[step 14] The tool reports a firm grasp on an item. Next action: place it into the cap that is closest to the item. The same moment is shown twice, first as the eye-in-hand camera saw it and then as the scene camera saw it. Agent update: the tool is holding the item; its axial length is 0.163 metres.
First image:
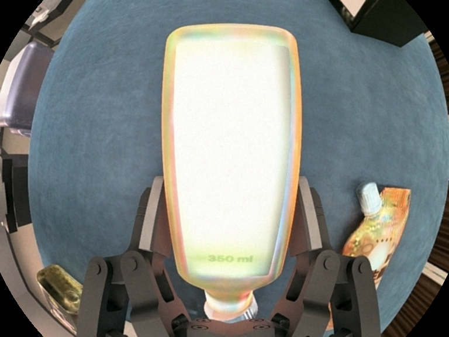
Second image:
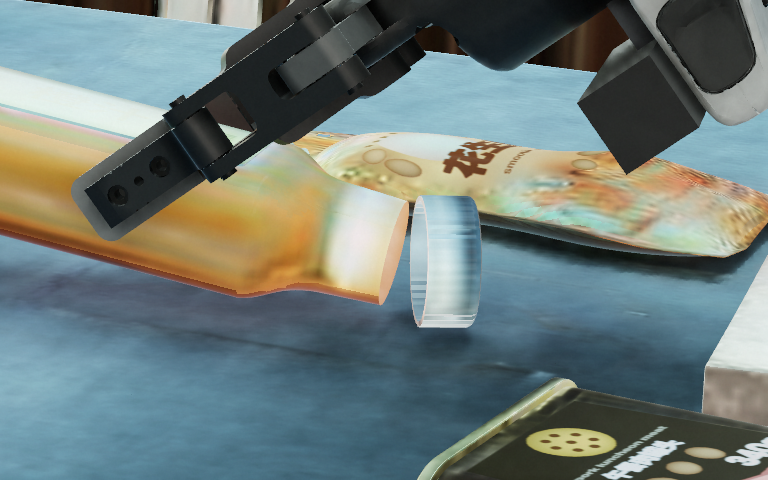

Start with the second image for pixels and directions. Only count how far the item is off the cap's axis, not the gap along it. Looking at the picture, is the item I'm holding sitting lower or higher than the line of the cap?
higher
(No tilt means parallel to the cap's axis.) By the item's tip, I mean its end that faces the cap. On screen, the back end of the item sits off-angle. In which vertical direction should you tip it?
Down
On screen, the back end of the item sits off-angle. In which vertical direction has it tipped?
Up
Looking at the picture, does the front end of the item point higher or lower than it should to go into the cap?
lower
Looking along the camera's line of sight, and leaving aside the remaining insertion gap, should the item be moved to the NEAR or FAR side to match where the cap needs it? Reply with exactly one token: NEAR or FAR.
NEAR
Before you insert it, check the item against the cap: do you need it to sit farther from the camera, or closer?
Closer
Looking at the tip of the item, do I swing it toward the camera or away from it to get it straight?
Away
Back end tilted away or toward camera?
away
